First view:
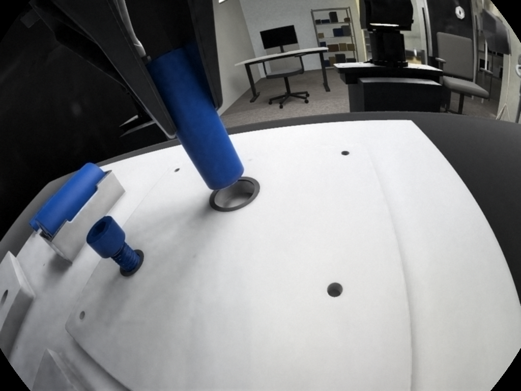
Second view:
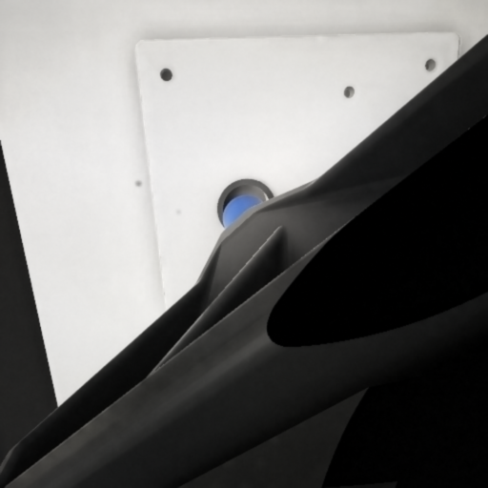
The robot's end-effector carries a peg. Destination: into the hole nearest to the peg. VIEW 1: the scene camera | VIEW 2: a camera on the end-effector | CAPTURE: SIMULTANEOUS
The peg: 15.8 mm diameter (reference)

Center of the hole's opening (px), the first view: [233, 192]
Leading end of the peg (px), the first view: [225, 177]
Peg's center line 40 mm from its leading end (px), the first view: [174, 82]
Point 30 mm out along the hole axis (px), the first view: [206, 123]
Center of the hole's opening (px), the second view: [246, 208]
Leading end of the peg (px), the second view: [245, 217]
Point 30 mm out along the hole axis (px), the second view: [261, 226]
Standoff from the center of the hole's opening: 7 mm
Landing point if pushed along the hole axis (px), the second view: [243, 213]
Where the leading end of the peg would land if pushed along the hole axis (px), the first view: [231, 190]
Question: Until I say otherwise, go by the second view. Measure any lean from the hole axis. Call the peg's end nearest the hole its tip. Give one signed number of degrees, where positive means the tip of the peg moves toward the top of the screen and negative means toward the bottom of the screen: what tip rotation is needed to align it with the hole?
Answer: -6
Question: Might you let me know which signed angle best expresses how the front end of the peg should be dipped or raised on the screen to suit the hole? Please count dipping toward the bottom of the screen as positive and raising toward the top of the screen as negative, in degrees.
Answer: +6°
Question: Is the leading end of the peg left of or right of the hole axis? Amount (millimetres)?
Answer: Left, 1 mm
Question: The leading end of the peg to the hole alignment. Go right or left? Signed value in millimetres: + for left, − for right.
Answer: -1
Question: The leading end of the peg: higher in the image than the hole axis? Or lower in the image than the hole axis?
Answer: Lower
